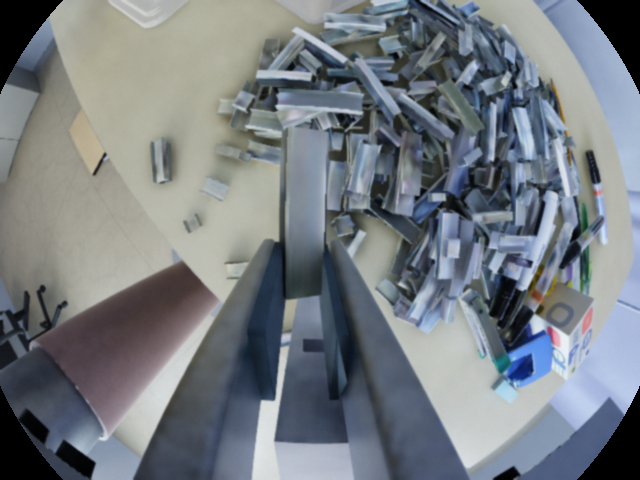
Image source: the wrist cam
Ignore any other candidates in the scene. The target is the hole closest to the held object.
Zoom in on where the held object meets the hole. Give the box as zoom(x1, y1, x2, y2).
zoom(170, 150, 430, 410)
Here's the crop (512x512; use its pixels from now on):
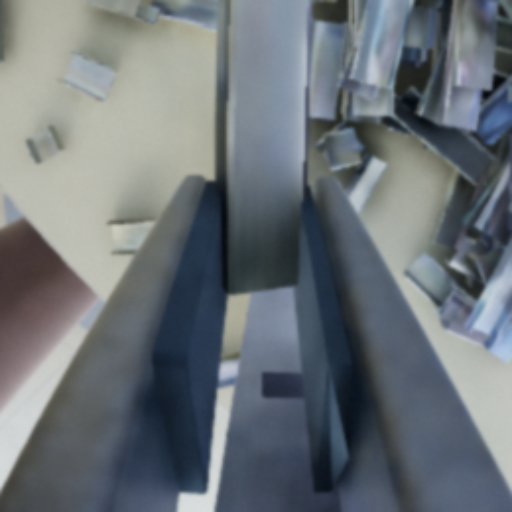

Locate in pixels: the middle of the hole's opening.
(303, 385)

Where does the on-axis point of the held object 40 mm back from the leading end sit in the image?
(265, 19)

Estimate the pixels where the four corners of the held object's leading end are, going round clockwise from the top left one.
(216, 281), (288, 271), (305, 283), (229, 295)

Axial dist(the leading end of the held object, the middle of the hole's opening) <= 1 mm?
no

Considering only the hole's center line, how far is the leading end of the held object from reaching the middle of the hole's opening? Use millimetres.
19.2 mm

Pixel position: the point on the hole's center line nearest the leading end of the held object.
(308, 284)

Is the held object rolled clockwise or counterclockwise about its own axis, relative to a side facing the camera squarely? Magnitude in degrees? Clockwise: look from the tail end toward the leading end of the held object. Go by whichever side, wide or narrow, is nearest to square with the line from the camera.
counterclockwise, 23°

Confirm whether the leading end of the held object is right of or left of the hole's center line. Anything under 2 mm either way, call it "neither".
left

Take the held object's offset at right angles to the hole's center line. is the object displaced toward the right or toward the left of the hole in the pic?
toward the left

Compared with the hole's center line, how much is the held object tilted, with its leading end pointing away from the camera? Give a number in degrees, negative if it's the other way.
0

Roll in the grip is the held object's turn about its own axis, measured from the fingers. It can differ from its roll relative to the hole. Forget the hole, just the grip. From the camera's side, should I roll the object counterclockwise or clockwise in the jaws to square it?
clockwise

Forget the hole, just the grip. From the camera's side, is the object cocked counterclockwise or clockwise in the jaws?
counterclockwise

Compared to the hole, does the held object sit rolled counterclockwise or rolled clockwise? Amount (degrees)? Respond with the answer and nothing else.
counterclockwise, 26°

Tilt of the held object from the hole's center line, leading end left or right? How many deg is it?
right, 1°
